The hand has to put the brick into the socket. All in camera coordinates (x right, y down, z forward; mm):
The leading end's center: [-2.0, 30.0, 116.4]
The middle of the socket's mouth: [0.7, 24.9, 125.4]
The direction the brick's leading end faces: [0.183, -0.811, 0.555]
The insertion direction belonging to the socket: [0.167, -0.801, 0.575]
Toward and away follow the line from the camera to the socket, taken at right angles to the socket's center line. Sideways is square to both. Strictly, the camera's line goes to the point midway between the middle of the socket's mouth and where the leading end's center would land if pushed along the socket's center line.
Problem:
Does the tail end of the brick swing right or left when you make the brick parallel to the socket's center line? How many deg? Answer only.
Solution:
right, 1°

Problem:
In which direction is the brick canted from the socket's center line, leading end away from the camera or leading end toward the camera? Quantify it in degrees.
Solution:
toward, 1°

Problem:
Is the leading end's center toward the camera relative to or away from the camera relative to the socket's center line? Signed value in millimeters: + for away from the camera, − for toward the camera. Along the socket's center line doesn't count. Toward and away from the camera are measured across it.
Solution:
-4.2

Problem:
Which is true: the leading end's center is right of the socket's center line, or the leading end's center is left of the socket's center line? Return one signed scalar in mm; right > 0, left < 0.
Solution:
-1.5
